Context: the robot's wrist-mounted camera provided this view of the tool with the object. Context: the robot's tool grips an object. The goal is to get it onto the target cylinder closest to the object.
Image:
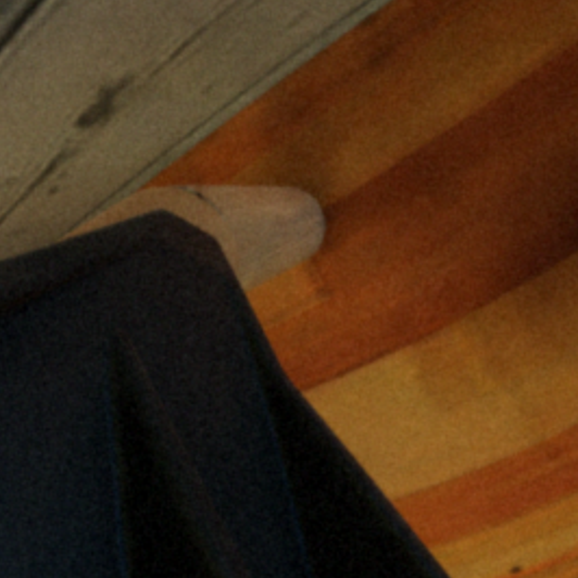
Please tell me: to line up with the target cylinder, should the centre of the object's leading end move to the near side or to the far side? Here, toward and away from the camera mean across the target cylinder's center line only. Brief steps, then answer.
Leading end at (167, 257), target cylinder at (171, 254)
Gap along the axis ≈ 7.5 mm
Pushed straight on, it lands at (185, 252)
Its miss has a component of 13.6 px to the near side
Scale that way ≈ 4.03 px/mm
Offset = 13.6 / 4.03 = 3.4 mm
Answer: Far side
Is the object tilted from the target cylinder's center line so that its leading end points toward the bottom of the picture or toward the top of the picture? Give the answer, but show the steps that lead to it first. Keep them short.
Leading end at (167, 257)
10 mm back along its center line: (150, 276)
If it were straight, that would be at (140, 263)
The difference has a component of 14.1 px toward the bottom of the picture
At about 5.46 px/mm, that's 14.1 / 5.46 = 2.6 mm
Its back end leans asin(2.6 / 10) = 15° that way, so its leading end points toward the top of the picture
Answer: Up
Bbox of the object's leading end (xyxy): [103, 186, 238, 320]
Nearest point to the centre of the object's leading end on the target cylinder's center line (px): (153, 258)
